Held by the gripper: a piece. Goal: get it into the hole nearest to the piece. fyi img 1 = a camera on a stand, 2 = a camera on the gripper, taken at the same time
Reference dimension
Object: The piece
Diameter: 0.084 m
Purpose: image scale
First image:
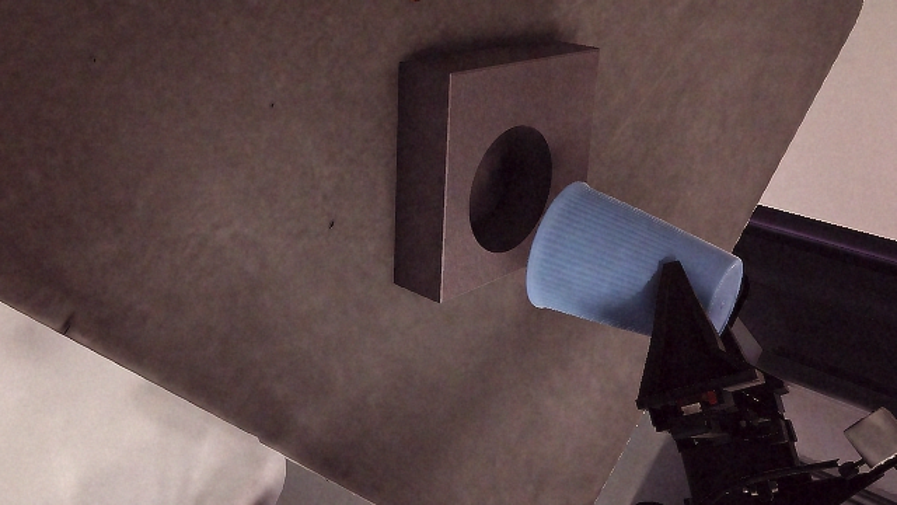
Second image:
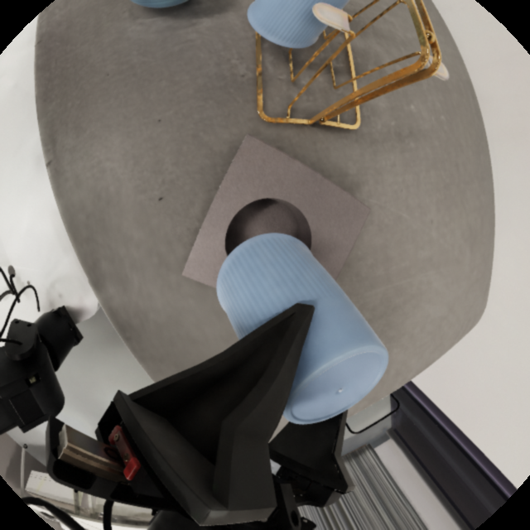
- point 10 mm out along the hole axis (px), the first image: (524, 193)
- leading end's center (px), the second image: (268, 283)
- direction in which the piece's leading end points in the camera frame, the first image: [-0.81, -0.33, 0.49]
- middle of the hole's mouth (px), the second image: (270, 243)

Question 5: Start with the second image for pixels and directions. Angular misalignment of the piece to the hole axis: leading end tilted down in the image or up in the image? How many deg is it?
7° up

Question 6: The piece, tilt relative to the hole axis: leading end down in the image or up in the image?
up
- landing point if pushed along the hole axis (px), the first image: (510, 227)
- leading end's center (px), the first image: (560, 244)
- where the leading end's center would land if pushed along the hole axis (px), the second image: (259, 268)
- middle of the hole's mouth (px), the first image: (512, 190)

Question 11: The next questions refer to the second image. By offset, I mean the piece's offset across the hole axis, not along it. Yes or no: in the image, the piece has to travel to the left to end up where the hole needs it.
No

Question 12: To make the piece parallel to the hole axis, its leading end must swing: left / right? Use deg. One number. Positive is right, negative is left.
+4
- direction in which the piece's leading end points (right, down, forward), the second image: [-0.29, -0.40, 0.87]

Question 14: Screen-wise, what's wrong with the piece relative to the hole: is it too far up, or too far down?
It's too far down on the screen.
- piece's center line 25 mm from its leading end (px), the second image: (279, 299)
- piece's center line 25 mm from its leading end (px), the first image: (595, 257)

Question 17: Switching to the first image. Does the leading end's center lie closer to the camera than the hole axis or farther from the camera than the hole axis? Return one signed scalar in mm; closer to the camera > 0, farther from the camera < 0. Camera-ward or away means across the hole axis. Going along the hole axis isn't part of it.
-11

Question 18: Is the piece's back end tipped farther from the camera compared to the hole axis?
yes

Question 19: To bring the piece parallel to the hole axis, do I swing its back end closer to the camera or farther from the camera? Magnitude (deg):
8° closer
